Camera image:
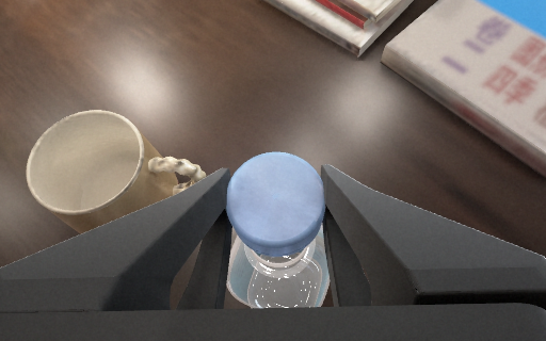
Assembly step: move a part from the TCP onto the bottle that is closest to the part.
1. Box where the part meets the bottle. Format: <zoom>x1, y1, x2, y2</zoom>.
<zoom>190, 160, 360, 330</zoom>
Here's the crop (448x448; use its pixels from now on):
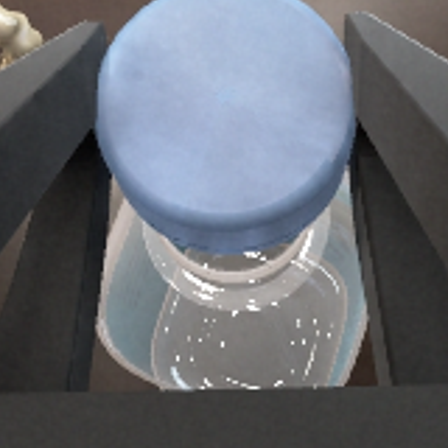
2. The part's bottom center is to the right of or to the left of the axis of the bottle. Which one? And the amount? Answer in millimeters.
0.6 mm right
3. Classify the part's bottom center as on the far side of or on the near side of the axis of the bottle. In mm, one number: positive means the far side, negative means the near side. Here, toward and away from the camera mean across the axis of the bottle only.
-1.9
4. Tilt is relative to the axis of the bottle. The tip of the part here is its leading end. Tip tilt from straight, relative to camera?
3° away from the camera.
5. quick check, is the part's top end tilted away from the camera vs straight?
no
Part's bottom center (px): (229, 135)
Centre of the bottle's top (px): (231, 188)
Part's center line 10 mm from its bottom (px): (226, 111)
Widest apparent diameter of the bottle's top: 172 px
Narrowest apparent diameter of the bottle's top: 165 px
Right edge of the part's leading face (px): (348, 120)
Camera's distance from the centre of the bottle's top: 15.5 cm
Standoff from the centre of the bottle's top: 30.5 mm
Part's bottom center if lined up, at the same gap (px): (223, 121)
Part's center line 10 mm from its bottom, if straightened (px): (226, 107)
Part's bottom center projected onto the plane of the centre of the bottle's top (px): (237, 199)
